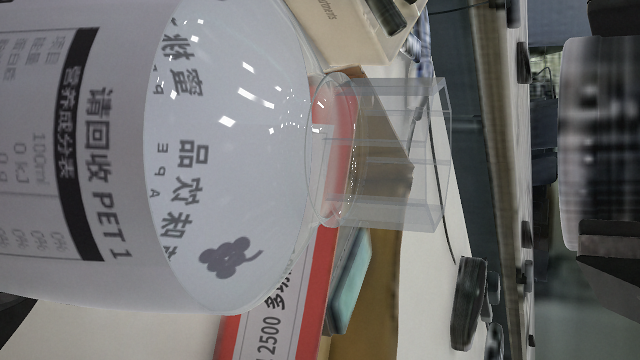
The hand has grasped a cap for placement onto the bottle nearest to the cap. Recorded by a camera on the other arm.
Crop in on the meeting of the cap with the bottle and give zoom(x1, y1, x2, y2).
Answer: zoom(330, 0, 640, 310)
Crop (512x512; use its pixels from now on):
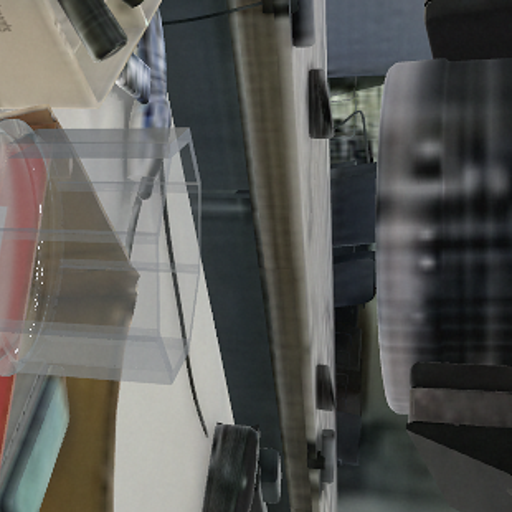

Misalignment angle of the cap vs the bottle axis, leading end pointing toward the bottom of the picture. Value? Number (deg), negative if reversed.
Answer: 3

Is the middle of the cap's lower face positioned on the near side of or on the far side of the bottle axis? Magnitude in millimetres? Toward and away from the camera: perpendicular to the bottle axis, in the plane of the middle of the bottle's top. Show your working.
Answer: Leading end at [393, 240], bottle at [182, 256]
Gap along the axis ≈ 19.9 mm
Pushed straight on, it lands at [176, 235]
Its miss has a component of 6.1 px to the near side
Scale that way ≈ 1.85 px/mm
Offset = 6.1 / 1.85 = 3.3 mm
So: Near side, 3.3 mm

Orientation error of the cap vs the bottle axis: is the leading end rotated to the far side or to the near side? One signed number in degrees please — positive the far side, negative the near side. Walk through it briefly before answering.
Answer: If it were straight, the cap would be seen about 91° from end-on
It's seen about 85° from end-on
Its rear end leans 91 - 85 = 6° to the near side, so its leading end points to the far side
So: 6

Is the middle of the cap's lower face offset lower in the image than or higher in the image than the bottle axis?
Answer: Higher
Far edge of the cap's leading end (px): [406, 241]
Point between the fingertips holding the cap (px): [438, 251]
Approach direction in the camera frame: [-0.93, -0.05, 0.36]
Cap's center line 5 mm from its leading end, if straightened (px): [453, 241]
